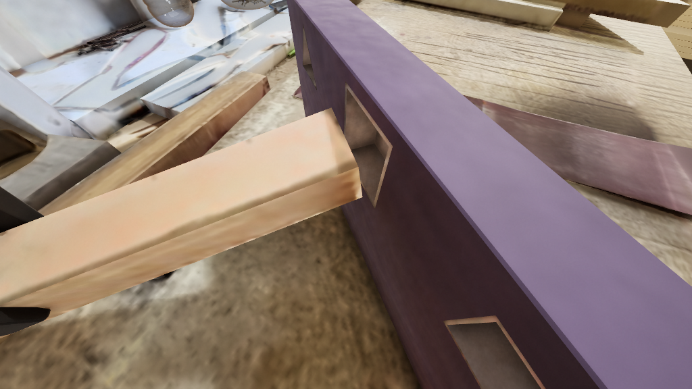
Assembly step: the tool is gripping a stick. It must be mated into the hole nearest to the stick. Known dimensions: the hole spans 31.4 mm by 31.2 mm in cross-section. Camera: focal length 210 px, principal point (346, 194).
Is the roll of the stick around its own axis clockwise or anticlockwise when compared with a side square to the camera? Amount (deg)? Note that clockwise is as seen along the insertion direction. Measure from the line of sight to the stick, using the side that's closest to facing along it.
Anticlockwise, 32°
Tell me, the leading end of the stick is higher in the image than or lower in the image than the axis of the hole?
Lower
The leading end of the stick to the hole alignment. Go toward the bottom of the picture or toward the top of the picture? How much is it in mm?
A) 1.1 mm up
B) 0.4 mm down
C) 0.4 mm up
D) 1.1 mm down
A
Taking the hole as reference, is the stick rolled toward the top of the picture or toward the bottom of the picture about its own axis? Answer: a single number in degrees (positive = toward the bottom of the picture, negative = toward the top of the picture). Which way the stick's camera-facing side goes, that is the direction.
8
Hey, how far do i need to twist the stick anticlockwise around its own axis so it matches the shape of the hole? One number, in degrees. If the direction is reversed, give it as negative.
8
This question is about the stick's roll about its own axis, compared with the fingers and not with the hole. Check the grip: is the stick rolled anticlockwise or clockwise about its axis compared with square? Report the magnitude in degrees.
Clockwise, 8°
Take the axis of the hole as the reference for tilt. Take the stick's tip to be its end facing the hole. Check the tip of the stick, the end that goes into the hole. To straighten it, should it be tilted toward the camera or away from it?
Away from it
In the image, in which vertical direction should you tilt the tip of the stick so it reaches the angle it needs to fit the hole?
Down
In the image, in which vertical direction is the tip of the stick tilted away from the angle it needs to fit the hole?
Up
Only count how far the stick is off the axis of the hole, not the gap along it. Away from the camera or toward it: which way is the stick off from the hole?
away
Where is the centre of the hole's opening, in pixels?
(361, 149)
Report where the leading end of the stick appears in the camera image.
(348, 156)
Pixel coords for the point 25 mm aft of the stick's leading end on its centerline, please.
(287, 179)
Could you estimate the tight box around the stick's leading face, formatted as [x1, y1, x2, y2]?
[331, 107, 362, 197]
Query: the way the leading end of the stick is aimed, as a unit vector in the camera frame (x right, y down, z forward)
[0.93, -0.36, 0.02]
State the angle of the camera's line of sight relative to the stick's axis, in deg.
84°
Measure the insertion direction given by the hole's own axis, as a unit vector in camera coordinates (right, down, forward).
[0.93, -0.30, 0.22]
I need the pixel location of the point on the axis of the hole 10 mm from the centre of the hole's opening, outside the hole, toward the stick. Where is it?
(336, 156)
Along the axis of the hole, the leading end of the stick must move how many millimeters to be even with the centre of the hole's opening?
4.7 mm
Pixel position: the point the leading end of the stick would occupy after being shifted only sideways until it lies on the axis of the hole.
(349, 152)
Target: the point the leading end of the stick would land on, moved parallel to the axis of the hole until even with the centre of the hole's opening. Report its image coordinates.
(359, 153)
